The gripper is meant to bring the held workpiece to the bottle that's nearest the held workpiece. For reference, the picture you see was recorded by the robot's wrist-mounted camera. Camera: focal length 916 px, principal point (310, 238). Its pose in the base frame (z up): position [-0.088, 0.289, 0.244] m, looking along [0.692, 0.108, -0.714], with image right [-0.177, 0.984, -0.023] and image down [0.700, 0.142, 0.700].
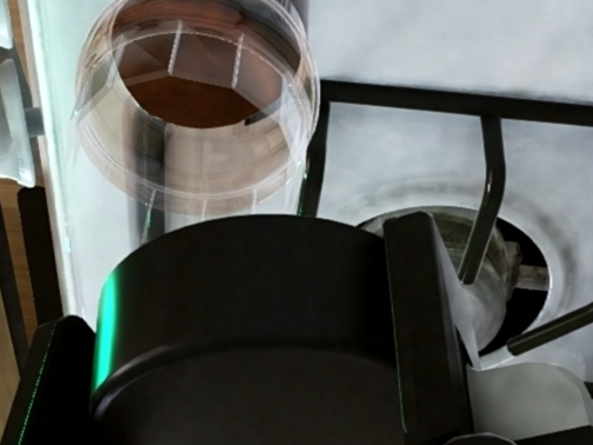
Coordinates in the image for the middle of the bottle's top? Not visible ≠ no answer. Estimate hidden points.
(184, 170)
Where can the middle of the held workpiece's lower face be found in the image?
(267, 314)
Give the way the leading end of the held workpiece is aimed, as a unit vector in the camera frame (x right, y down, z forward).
[-0.04, -0.80, 0.60]
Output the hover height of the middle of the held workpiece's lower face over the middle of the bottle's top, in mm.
36.9 mm
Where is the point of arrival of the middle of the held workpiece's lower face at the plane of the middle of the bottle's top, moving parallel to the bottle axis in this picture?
(279, 158)
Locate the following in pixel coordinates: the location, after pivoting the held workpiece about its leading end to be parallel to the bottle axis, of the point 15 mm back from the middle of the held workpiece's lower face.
(261, 395)
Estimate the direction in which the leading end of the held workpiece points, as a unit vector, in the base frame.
[-0.14, -0.09, -0.99]
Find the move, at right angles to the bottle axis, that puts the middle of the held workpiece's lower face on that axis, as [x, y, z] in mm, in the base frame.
[6.1, -16.6, 0.0]
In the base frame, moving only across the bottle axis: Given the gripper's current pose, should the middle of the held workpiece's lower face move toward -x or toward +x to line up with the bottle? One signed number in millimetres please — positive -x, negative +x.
-6.1
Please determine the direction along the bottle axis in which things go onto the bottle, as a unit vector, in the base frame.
[0.00, 0.00, -1.00]
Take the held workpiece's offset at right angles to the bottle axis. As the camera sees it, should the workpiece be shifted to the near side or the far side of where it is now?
the far side
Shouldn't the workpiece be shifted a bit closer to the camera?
No
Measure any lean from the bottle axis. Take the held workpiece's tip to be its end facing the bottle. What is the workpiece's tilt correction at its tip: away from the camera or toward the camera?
The tip needs 8° away from the camera.
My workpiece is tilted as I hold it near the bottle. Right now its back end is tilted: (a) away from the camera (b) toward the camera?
a
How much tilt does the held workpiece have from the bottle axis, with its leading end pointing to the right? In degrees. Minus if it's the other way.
-5
